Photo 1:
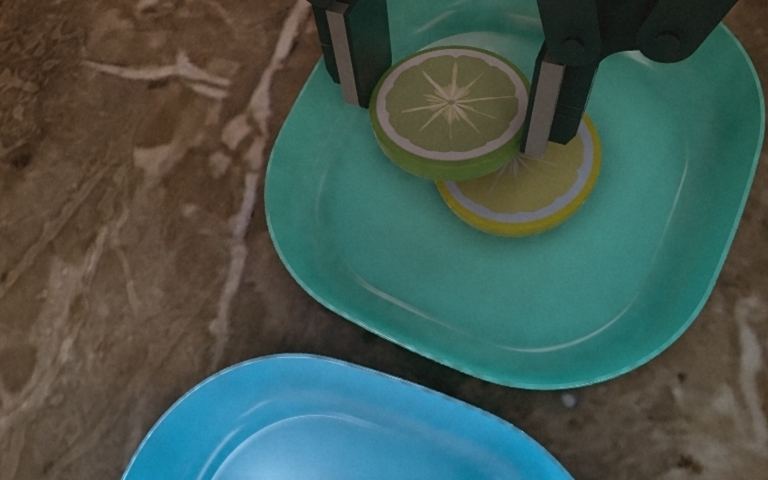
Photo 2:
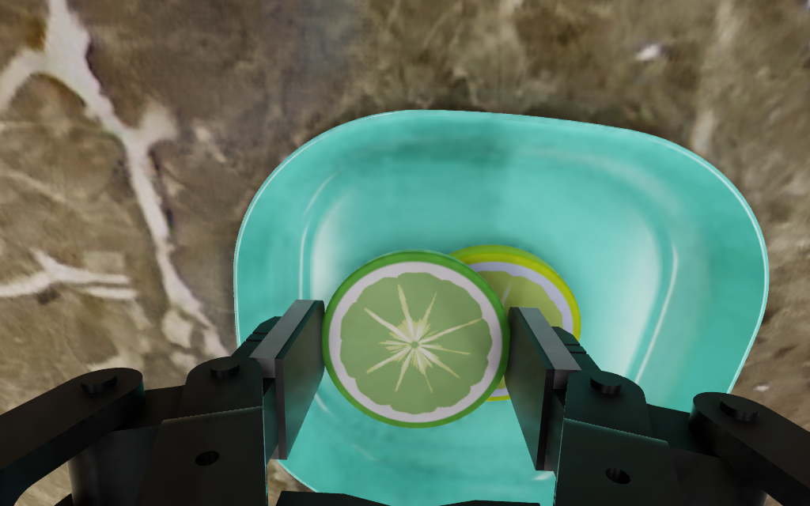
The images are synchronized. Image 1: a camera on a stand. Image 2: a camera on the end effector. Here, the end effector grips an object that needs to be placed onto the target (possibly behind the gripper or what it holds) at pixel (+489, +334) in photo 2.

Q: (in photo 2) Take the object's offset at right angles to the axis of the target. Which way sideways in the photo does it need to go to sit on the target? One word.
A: right
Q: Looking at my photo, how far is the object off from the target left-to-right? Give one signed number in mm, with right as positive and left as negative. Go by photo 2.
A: -21.0 mm
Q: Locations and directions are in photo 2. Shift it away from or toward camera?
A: Away
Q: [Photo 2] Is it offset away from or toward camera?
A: Toward
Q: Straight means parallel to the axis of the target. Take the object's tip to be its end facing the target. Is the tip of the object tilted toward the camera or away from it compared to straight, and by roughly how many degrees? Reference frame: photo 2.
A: Away from the camera, 12°
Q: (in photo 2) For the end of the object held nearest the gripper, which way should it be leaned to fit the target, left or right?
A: left
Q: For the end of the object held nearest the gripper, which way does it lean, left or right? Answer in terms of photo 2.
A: right
